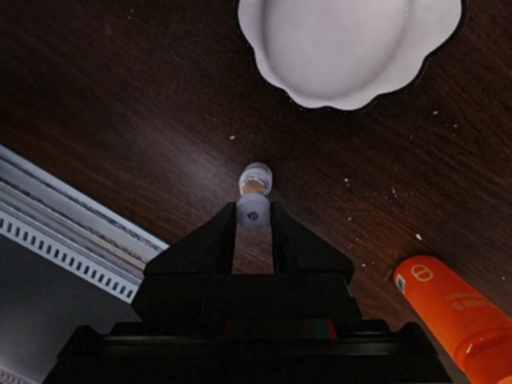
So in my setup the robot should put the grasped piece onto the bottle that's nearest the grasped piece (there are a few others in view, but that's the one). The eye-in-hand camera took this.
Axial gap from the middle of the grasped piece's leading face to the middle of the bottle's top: 12 mm
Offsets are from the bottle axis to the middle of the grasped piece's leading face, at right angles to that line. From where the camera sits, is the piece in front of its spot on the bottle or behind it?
behind
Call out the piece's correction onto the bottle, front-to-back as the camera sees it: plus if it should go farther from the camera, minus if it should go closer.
-9 mm
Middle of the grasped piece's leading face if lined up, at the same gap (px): [251, 195]
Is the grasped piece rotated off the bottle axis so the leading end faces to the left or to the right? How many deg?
Left, 6.6 degrees
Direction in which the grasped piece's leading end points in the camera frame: [0.00, -0.40, 0.92]
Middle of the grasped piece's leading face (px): [253, 207]
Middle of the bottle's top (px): [253, 190]
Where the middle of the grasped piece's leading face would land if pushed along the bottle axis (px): [254, 202]
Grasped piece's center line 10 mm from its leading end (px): [253, 214]
